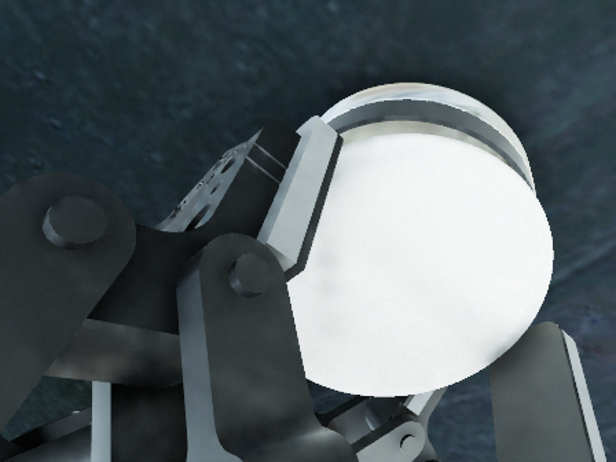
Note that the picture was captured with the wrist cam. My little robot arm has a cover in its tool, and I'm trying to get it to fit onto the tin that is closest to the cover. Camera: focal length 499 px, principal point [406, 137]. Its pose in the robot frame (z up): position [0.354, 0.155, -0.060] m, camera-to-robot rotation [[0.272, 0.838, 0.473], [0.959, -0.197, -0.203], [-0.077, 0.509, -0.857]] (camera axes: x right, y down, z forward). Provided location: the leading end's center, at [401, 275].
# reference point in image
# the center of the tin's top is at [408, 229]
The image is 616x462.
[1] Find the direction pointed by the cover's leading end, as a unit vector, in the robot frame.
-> [0.09, -0.23, -0.97]
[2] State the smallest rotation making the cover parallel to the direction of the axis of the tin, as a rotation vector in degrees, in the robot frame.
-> [13, 5, 0]
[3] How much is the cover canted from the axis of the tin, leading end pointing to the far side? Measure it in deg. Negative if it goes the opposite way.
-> 10
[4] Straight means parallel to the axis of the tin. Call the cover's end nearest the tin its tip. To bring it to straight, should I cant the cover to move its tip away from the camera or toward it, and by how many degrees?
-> Tip toward the camera, 10°
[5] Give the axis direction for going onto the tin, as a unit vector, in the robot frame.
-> [0.00, 0.00, -1.00]
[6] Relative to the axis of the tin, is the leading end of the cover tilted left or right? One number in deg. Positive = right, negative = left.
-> -10
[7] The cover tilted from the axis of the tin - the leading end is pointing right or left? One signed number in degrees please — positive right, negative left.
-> -10
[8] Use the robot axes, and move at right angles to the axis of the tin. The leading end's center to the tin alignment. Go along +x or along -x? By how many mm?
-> +x, 5 mm
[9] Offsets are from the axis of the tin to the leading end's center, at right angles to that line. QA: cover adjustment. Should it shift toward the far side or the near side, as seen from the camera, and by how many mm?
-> Far side, 5 mm
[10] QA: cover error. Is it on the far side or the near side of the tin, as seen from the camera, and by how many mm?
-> Near side, 5 mm
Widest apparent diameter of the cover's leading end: 310 px
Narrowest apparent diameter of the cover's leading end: 254 px
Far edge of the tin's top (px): [398, 316]
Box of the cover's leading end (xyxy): [241, 131, 550, 389]
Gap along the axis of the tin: 22 mm
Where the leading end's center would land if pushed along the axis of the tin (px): [408, 214]
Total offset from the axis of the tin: 5 mm
